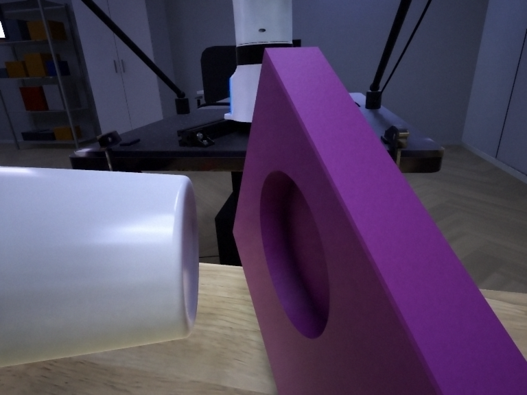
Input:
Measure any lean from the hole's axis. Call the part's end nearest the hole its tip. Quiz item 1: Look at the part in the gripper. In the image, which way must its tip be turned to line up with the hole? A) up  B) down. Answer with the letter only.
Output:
A
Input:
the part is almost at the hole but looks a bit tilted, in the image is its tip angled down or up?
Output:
its tip is angled down.
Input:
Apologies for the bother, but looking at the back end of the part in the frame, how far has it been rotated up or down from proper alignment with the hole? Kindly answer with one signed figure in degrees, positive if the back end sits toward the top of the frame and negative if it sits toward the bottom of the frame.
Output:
+10°
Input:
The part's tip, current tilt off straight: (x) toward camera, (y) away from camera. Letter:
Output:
x
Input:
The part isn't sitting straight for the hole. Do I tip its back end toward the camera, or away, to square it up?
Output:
Toward
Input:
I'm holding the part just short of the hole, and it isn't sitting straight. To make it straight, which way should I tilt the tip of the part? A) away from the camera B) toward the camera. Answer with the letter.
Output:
A
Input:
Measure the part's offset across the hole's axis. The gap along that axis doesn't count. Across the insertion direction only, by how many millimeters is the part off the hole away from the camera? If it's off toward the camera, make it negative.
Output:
+12.1 mm
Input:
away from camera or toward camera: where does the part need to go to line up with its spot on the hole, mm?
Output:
toward camera, 12.1 mm
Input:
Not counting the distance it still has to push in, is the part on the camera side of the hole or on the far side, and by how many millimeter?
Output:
On the far side, 12.1 mm.
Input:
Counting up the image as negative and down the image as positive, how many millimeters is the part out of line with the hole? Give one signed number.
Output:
-8.3 mm
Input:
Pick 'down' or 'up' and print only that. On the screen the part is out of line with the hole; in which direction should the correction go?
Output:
down
